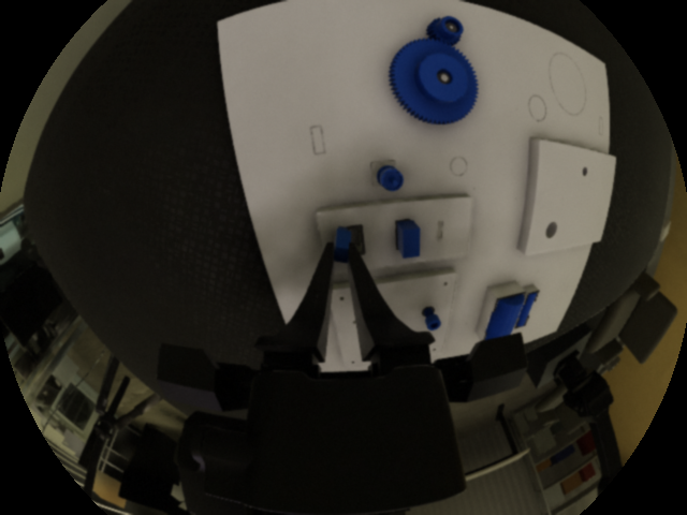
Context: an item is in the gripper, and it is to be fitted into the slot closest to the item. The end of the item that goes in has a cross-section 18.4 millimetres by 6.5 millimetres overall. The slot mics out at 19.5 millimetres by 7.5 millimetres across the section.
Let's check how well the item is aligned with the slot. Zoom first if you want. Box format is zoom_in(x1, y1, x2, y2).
zoom_in(300, 180, 410, 290)
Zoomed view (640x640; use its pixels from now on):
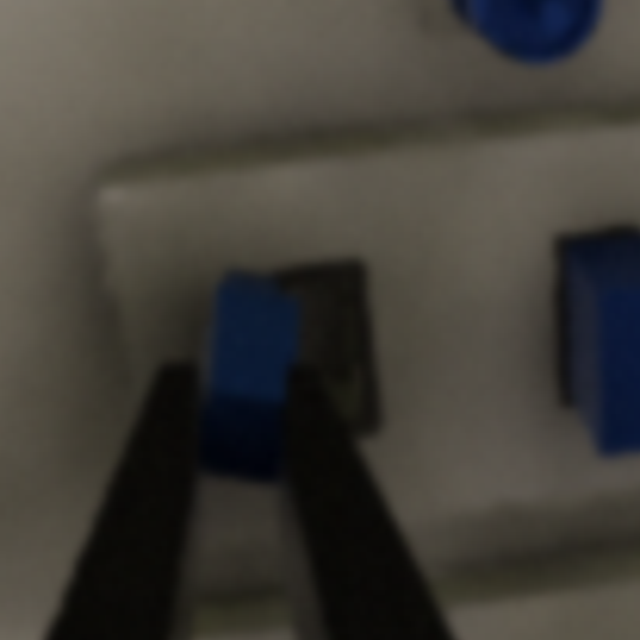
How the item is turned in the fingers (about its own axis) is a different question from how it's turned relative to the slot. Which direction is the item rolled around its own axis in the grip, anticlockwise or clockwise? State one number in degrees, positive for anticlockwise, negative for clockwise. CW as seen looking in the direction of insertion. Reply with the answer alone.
-12
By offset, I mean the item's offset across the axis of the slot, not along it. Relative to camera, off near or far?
Near
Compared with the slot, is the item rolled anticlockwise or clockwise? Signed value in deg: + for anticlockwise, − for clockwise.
-19
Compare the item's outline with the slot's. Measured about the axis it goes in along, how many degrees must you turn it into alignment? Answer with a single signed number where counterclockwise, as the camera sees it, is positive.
+19 degrees
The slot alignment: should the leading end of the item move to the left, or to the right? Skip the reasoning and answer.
right
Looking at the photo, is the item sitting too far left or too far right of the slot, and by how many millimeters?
Too far left, 10.7 mm
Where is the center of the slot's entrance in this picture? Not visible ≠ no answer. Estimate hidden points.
(325, 355)
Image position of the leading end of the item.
(237, 342)
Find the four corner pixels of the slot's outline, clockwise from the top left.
(287, 286), (348, 278), (362, 420), (304, 428)
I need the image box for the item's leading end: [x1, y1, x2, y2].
[196, 266, 279, 414]
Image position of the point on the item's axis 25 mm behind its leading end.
(242, 434)
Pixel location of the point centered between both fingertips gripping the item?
(228, 385)
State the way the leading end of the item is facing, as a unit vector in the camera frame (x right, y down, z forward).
[-0.04, -0.46, 0.89]
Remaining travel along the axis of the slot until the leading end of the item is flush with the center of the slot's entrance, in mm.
1.6 mm
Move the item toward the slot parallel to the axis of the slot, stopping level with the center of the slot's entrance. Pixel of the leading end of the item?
(236, 336)
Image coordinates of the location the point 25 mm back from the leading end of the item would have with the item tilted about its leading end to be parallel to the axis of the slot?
(241, 440)
